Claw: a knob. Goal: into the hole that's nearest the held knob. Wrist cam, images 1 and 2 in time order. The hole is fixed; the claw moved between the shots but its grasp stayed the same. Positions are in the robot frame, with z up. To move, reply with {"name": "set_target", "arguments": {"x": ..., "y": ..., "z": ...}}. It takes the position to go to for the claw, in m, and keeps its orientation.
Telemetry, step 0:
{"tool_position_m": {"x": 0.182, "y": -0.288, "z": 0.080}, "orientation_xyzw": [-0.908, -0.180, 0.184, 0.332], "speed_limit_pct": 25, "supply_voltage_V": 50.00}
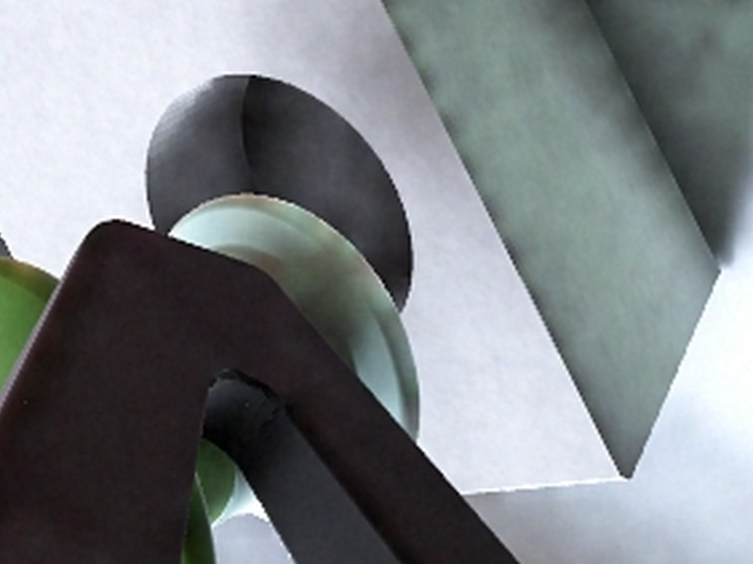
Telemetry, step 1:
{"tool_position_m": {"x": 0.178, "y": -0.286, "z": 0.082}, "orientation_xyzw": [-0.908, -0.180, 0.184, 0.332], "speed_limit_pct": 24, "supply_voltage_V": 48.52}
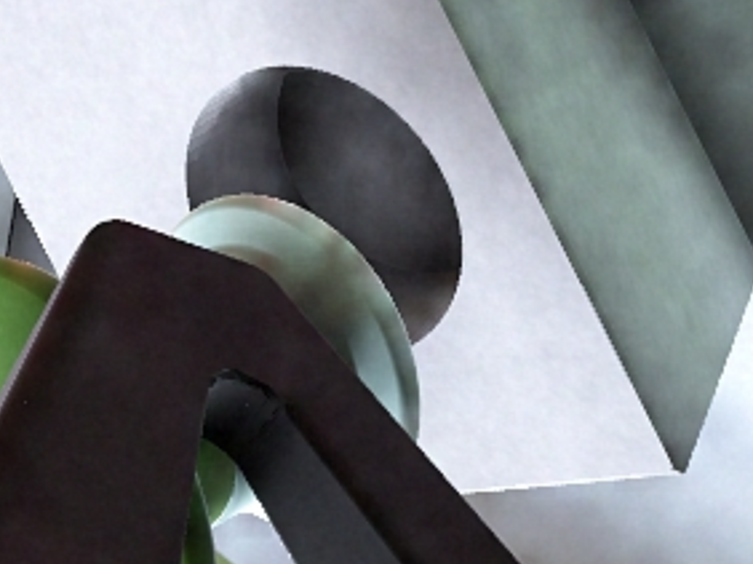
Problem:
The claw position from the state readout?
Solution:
{"x": 0.178, "y": -0.286, "z": 0.082}

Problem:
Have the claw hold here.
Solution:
{"name": "set_target", "arguments": {"x": 0.178, "y": -0.286, "z": 0.082}}
